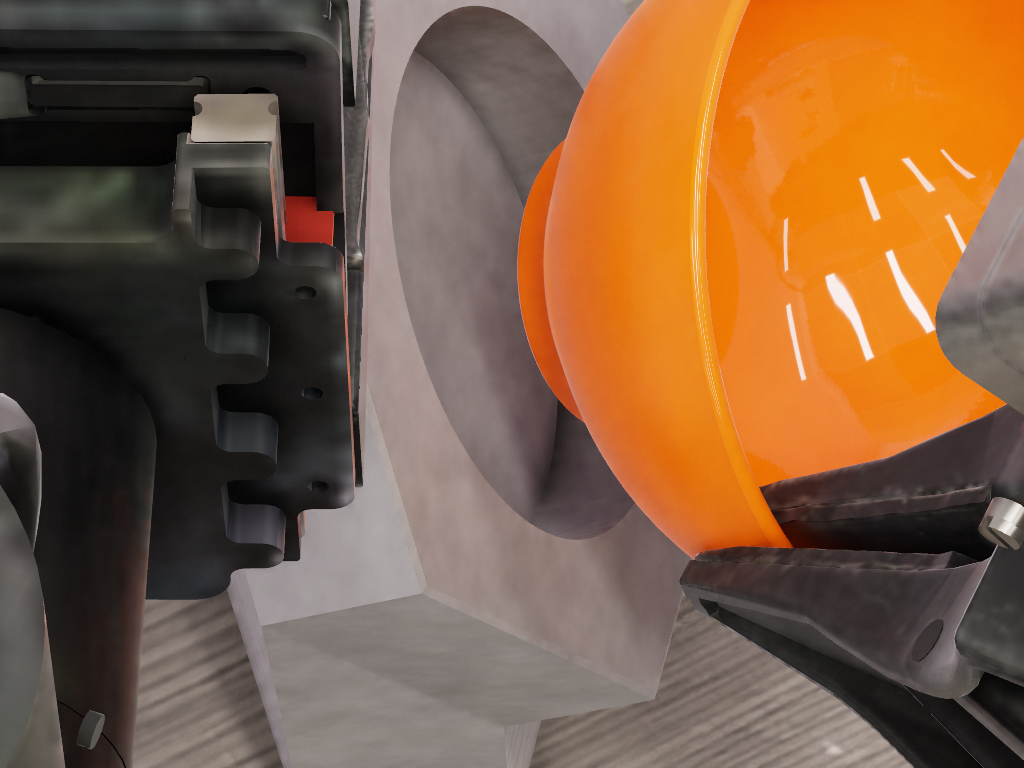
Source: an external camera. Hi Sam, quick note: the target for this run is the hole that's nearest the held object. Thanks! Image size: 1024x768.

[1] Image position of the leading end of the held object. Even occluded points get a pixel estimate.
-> (608, 278)

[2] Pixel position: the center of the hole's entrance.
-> (533, 271)

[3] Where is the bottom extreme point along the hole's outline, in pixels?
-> (597, 536)

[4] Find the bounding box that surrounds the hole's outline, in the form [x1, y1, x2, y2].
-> [389, 6, 661, 539]

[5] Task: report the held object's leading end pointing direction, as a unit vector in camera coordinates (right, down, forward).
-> [-0.79, 0.04, 0.61]

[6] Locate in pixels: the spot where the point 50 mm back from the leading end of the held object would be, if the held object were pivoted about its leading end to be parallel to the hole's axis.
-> (901, 208)

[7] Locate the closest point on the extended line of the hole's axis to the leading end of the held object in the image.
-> (615, 251)

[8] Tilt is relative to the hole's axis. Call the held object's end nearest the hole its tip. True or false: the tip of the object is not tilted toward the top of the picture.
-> False

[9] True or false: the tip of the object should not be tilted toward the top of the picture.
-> True

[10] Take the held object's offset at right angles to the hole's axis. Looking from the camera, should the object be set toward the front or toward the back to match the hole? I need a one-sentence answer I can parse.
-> It should be set toward the back.

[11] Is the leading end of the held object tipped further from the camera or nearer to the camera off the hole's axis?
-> further

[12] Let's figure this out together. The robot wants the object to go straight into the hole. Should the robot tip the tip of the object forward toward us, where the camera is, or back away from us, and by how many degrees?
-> Forward toward us, 11 degrees.
